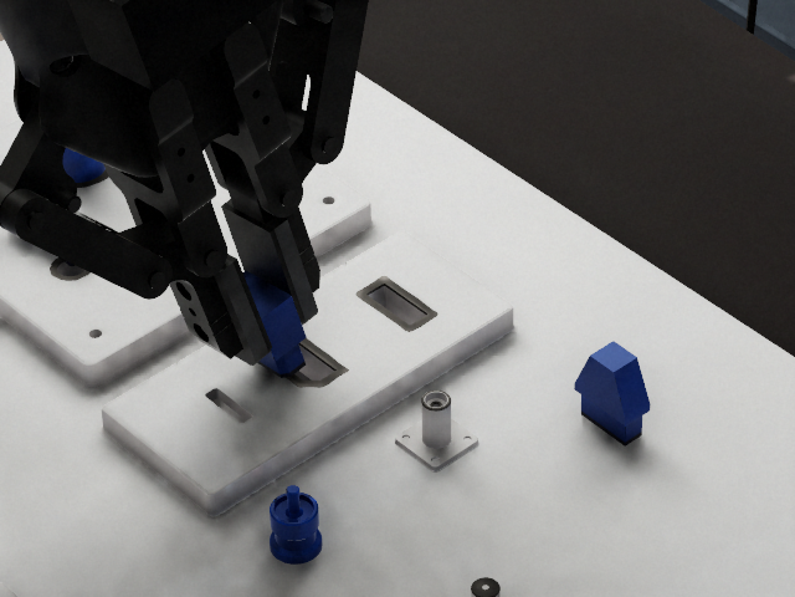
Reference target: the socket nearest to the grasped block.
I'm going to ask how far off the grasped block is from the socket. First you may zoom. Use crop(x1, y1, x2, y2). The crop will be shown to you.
crop(170, 240, 370, 440)
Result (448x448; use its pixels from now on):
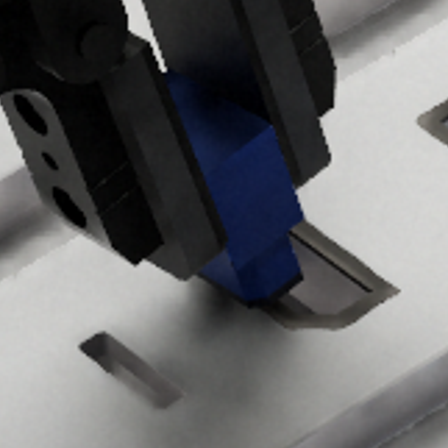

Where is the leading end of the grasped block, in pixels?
(242, 272)

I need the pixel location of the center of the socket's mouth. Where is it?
(296, 273)

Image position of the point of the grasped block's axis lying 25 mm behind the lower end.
(188, 129)

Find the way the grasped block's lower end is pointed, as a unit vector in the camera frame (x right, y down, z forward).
[0.25, 0.74, 0.63]

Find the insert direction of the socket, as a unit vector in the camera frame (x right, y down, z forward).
[0.02, 0.76, 0.65]

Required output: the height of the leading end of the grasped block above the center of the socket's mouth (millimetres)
3 mm

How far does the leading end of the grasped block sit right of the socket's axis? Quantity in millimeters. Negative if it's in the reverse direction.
-7

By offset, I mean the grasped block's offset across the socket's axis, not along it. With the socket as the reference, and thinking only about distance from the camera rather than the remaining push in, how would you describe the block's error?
Closer to the camera than the target

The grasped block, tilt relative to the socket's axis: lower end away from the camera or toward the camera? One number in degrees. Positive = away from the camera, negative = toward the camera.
-1

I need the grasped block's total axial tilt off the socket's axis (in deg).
13 degrees
